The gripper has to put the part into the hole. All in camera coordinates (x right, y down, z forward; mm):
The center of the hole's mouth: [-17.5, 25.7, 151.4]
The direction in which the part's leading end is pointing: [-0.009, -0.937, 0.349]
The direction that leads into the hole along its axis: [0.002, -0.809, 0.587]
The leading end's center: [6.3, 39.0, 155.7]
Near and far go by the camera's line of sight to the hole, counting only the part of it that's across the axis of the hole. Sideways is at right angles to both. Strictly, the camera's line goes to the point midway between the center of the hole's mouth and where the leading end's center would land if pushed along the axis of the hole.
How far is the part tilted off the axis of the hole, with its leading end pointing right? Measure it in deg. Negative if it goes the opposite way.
-1

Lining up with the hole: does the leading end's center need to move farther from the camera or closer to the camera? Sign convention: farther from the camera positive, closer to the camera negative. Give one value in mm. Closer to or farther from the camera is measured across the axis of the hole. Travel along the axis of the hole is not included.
-10.3

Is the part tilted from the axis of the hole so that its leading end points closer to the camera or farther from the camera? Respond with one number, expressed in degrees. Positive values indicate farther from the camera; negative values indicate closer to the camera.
-16

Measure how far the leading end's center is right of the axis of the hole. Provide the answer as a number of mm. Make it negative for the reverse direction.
24.3
